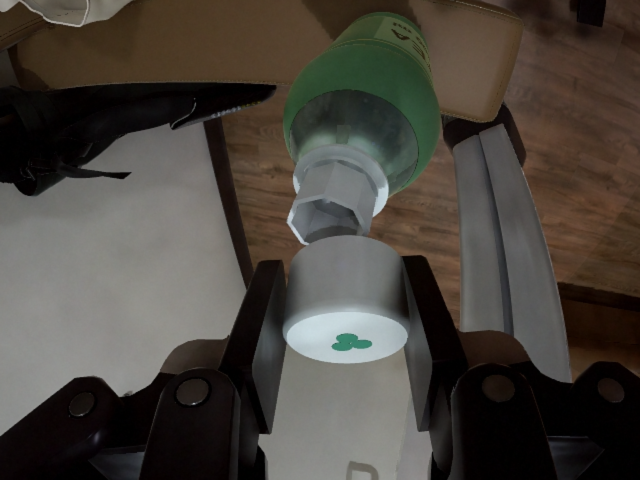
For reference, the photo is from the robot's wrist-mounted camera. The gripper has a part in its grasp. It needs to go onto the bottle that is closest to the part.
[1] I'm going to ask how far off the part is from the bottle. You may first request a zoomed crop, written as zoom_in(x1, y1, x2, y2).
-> zoom_in(250, 170, 460, 380)
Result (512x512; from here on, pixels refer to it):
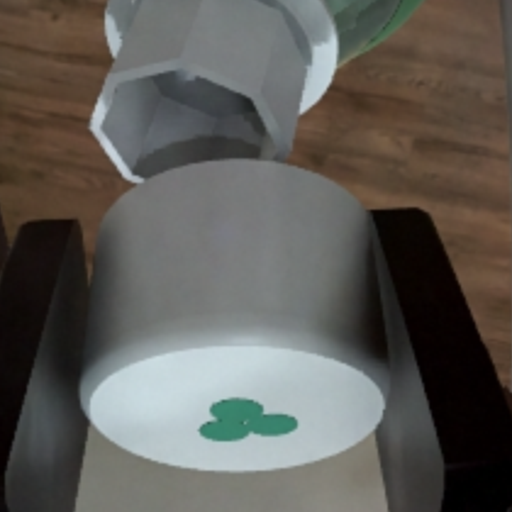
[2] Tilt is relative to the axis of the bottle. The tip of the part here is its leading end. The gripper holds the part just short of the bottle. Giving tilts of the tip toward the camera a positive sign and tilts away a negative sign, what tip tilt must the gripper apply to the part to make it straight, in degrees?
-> +3°
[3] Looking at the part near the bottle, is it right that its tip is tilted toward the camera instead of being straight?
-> No
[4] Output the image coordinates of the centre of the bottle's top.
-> (187, 139)
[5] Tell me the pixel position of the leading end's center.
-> (236, 256)
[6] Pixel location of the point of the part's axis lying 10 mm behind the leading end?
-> (236, 336)
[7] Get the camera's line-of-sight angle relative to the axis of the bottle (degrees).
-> 47
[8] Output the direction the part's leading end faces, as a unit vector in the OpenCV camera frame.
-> [0.04, -0.73, 0.68]
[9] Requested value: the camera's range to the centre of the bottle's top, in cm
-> 9.5 cm
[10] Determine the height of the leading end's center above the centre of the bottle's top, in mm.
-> 14
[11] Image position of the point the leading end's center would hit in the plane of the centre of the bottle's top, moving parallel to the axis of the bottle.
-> (261, 159)
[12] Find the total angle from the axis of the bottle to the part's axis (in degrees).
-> 12
